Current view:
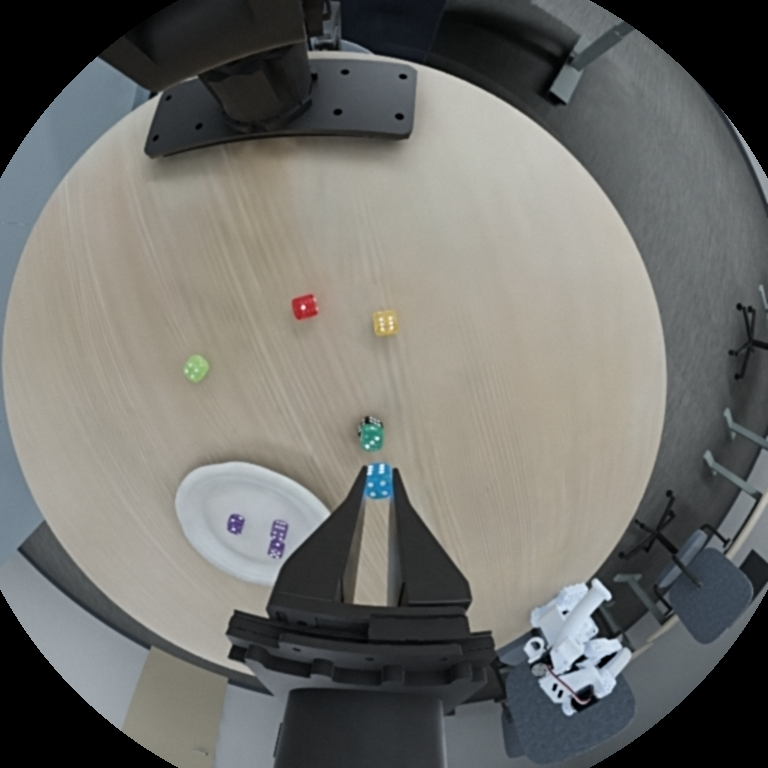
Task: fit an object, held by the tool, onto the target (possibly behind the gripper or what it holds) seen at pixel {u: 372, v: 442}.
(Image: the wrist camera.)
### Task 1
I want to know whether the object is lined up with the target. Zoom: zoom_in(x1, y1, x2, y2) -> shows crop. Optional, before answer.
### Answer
zoom_in(310, 400, 410, 500)
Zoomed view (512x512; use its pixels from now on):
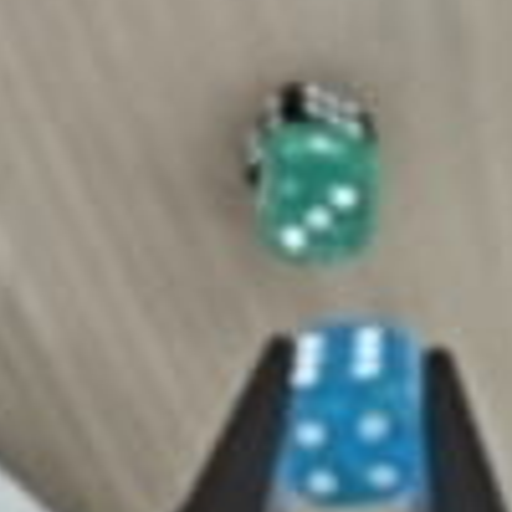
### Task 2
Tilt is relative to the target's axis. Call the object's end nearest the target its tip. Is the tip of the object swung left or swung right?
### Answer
It's swung right.
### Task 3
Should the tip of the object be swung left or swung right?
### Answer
It should be swung left.
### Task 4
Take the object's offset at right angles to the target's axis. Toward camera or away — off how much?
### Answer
2.1 mm toward the camera.
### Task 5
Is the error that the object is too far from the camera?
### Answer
No
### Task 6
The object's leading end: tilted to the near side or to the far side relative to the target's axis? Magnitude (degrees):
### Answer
far side, 1°
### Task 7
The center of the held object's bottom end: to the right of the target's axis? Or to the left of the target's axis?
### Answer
right
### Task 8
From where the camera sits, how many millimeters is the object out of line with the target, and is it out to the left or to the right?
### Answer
1.7 mm, to the right
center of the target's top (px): [318, 218]
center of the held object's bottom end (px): [353, 374]
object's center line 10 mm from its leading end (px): [348, 431]
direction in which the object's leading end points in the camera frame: [0.03, -0.29, 0.96]
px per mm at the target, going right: 8.0
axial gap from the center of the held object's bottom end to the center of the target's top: 38.8 mm
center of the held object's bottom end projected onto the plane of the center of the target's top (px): [330, 201]
